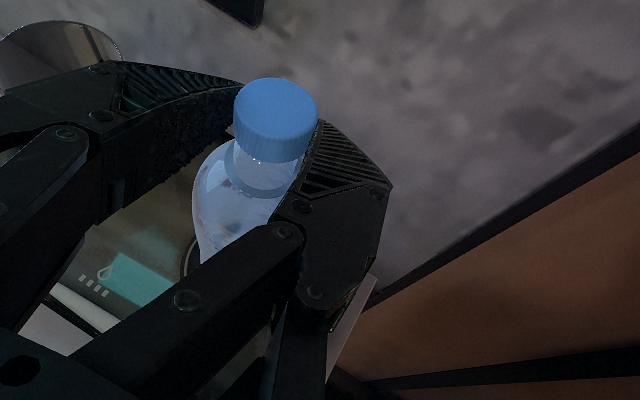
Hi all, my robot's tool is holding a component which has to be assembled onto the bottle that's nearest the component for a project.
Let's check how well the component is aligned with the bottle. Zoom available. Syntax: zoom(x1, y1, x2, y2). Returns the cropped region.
zoom(180, 70, 320, 210)
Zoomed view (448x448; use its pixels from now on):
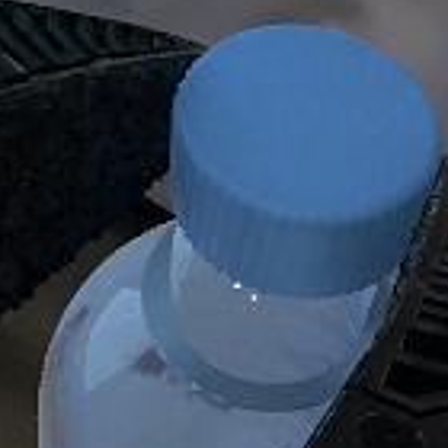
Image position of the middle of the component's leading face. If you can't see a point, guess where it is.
[298, 197]
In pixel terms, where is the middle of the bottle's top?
[278, 252]
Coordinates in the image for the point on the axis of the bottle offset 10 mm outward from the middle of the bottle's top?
[289, 204]
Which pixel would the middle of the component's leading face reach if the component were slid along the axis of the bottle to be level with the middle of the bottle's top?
[293, 221]
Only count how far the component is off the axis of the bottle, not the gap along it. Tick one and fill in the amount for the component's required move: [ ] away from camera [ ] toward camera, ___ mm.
Toward camera, 5.1 mm
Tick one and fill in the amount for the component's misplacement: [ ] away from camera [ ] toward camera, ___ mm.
Away from camera, 5.1 mm
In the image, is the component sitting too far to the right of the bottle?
Yes
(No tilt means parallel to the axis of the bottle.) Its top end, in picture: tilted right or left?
left
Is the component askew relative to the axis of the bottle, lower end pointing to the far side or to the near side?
Near side
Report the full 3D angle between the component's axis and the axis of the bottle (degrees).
5 degrees
